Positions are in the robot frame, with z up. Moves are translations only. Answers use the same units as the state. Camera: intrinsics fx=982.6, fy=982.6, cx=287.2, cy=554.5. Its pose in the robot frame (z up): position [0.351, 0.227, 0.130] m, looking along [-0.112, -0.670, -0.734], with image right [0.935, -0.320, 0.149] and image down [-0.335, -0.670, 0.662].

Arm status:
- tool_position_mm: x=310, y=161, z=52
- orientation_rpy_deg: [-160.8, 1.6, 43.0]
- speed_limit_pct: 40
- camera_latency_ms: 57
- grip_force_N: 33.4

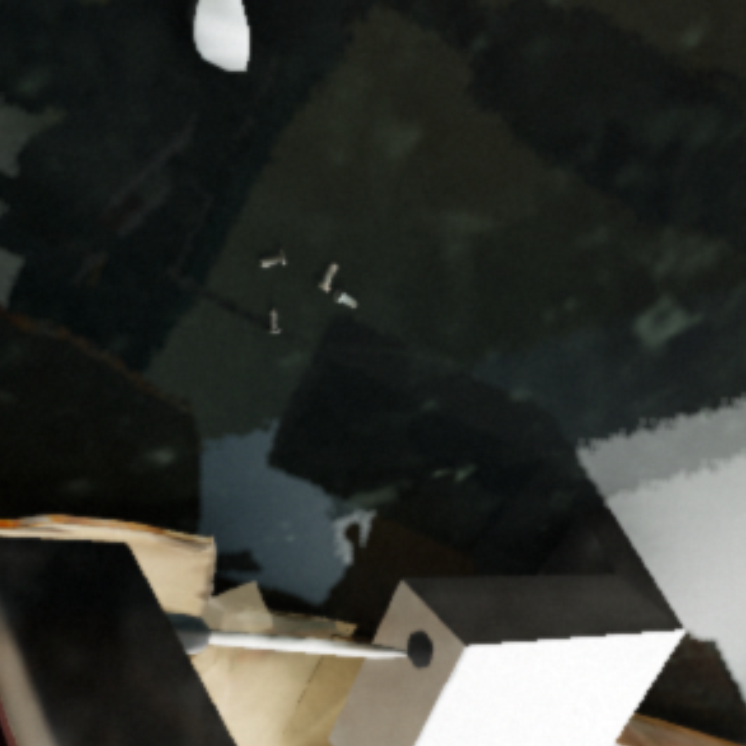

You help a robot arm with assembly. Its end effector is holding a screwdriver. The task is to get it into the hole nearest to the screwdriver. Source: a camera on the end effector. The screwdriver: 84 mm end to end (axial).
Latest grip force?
33.4 N
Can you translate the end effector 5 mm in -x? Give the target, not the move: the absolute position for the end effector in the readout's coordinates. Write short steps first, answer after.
Now at x=310, y=161, z=52
Move by x=-5, y=0, z=0
x: 310 - 5 = 305
y: 161 + 0 = 161
z: 52 + 0 = 52
Answer: x=305, y=161, z=52
